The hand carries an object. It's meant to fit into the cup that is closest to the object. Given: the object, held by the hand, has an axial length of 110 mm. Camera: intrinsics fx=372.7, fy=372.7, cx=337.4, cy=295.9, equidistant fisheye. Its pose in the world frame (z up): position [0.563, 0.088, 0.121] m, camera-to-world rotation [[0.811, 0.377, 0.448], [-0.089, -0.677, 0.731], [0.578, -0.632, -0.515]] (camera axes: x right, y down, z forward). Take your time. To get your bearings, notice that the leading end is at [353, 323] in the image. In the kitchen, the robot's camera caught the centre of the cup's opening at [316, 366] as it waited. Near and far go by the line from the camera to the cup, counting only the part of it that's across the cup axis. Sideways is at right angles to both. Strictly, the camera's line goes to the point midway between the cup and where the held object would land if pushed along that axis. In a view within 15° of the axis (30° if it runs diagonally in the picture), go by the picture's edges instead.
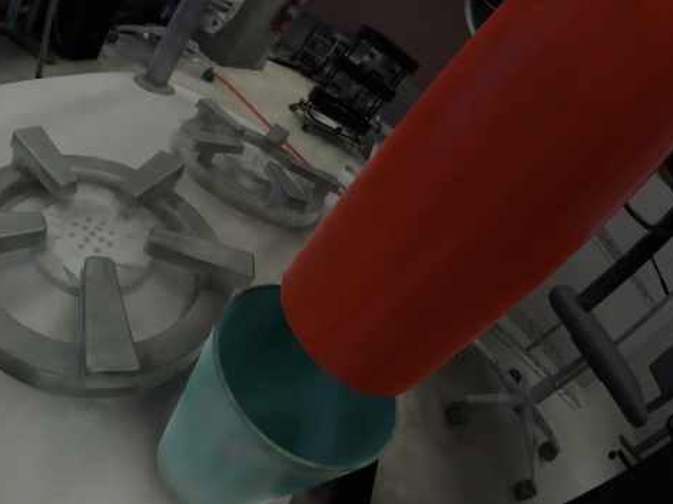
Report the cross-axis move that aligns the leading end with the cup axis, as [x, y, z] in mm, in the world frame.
[-0.1, -2.0, 0.0]
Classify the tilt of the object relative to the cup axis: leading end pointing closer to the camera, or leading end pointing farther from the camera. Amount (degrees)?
farther, 1°
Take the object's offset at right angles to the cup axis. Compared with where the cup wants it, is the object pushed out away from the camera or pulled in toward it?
Pushed out
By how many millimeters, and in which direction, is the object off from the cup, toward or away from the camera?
1.6 mm away from the camera
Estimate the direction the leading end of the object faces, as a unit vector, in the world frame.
[0.01, 0.01, -1.00]
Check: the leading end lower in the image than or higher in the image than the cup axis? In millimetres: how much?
higher, 1.2 mm
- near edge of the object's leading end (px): [312, 362]
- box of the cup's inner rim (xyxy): [219, 287, 395, 464]
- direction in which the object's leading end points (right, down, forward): [-0.57, 0.63, 0.52]
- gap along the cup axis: 13.5 mm
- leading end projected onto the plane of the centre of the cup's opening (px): [316, 359]
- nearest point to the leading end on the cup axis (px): [354, 330]
